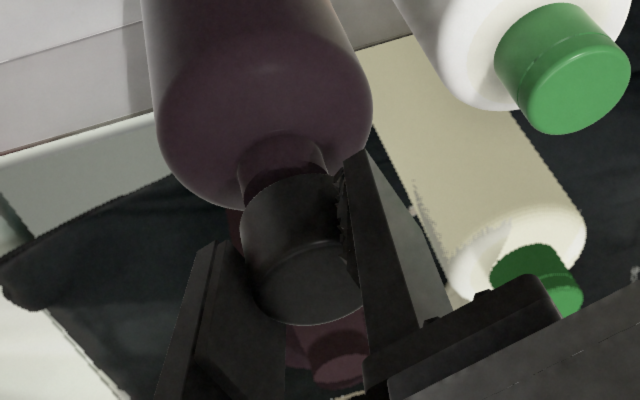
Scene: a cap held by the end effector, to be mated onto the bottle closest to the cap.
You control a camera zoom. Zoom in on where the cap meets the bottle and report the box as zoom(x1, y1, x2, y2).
zoom(140, 90, 380, 330)
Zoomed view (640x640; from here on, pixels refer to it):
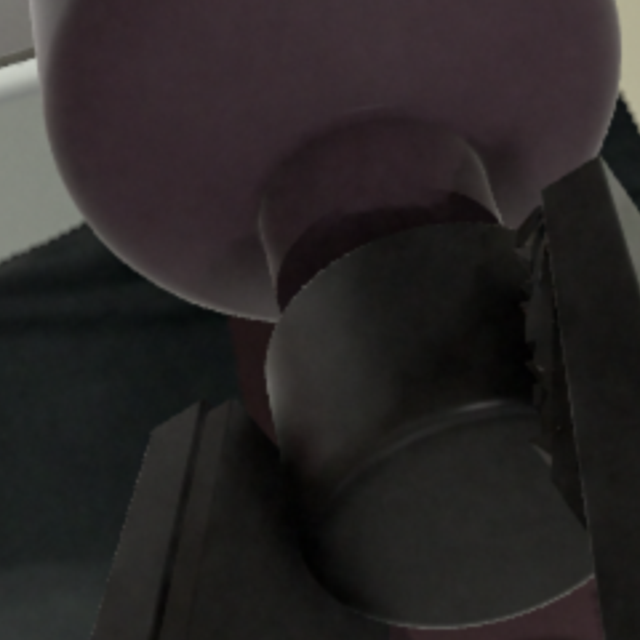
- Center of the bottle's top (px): (394, 276)
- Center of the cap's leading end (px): (433, 348)
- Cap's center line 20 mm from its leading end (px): (476, 499)
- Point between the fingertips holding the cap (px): (452, 407)
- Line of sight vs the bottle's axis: 46.6 degrees
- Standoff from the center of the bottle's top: 16.0 mm
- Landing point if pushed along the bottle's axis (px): (400, 239)

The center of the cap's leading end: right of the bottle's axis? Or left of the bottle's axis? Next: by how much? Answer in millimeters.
Right, 1.7 mm

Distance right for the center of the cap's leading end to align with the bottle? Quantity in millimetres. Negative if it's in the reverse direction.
-1.7

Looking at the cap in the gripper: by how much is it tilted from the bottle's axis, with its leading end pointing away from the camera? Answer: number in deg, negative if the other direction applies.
2.2

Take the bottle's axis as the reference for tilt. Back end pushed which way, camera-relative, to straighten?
Away from the camera.

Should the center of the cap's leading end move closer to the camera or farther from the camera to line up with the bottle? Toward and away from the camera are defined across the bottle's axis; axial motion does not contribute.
Farther

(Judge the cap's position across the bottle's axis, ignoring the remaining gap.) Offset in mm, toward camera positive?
5.2 mm
